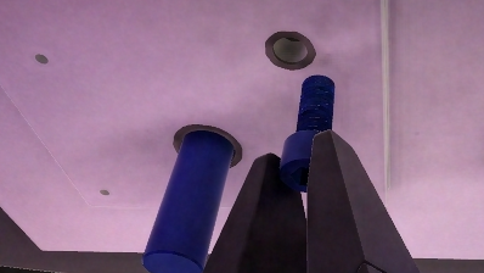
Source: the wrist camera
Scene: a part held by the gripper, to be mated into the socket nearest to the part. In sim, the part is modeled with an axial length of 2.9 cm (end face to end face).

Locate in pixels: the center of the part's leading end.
(318, 85)

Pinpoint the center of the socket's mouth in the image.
(290, 51)

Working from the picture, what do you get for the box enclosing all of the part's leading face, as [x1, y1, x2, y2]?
[302, 73, 335, 97]

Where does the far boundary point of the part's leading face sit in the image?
(316, 97)

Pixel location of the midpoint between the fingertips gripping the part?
(303, 154)

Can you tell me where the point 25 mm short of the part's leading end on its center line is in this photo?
(309, 165)

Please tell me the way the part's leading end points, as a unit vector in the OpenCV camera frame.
[0.07, -0.75, 0.66]

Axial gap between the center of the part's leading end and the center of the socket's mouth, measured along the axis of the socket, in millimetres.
7.7 mm

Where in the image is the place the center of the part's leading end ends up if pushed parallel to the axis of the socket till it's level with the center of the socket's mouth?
(321, 65)

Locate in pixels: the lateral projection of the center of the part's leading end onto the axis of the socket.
(286, 71)

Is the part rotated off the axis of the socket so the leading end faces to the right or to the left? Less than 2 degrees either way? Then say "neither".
neither

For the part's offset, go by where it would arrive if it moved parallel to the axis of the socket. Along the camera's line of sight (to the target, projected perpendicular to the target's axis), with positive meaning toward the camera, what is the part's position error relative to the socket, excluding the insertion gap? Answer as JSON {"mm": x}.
{"mm": -2.9}

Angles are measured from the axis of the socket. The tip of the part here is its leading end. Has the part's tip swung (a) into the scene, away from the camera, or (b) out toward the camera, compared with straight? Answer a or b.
b

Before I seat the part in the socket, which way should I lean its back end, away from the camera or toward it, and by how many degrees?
Toward the camera, by 2 degrees.
